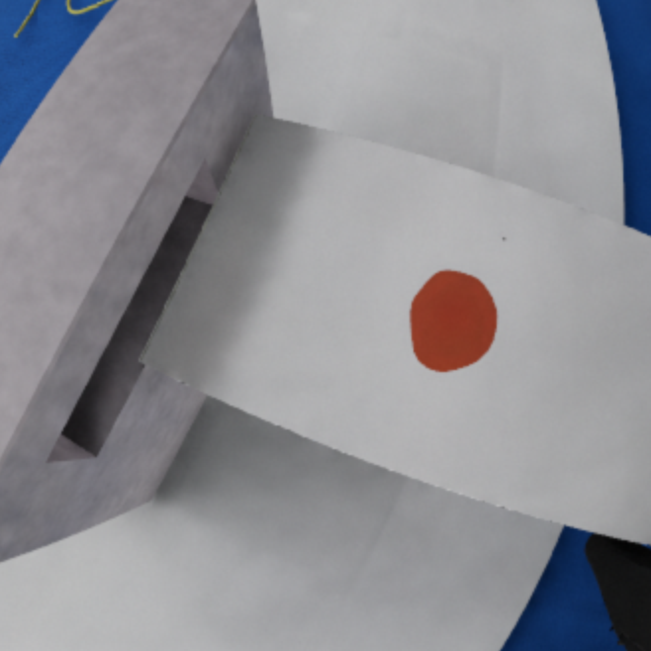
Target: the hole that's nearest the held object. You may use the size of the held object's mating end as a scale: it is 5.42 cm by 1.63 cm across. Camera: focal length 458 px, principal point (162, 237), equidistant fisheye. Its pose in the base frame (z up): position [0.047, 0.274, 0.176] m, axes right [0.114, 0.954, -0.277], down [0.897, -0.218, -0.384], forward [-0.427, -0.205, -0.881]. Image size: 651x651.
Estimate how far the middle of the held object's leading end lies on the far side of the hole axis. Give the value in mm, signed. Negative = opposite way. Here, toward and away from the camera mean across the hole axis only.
10.5

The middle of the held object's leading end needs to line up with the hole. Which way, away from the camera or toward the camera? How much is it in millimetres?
Toward, 10.5 mm

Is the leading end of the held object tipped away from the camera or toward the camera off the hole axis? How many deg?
Away, 3 degrees

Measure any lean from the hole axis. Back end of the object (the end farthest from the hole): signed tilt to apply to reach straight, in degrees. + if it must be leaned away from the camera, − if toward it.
3°

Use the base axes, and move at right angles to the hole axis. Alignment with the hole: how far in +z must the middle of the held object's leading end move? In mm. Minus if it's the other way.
7.0

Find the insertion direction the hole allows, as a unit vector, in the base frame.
[-0.57, -0.82, 0.00]

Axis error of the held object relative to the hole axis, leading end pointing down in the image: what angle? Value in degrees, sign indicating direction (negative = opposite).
2

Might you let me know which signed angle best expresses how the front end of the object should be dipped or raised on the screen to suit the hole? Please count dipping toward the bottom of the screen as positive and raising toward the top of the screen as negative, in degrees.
-2°

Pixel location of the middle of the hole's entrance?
(146, 320)

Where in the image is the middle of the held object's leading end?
(211, 243)

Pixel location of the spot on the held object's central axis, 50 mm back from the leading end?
(455, 326)

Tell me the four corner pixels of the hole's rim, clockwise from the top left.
(205, 157), (223, 208), (96, 457), (45, 462)

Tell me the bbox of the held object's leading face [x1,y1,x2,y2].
[137, 113, 265, 372]

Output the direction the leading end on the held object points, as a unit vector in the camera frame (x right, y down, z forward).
[-0.84, -0.29, 0.46]

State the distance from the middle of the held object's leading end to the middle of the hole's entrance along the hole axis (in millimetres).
2.1 mm

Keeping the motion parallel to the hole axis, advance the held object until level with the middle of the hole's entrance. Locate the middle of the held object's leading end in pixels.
(202, 239)

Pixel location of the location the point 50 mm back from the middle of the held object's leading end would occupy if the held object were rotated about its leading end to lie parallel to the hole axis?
(449, 334)
